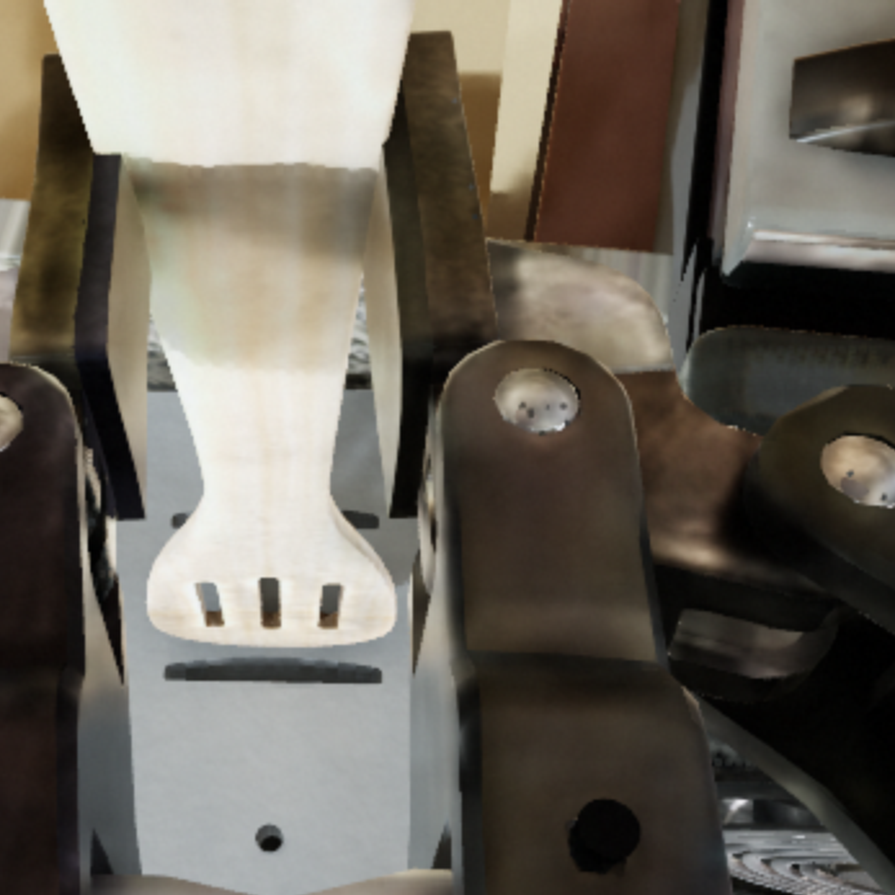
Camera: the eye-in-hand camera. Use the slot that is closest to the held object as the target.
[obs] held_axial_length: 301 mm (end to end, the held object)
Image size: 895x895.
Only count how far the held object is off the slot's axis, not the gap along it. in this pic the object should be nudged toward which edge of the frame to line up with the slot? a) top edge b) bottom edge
b
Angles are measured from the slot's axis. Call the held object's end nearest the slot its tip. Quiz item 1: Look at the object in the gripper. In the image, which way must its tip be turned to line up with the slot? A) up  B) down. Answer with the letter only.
B
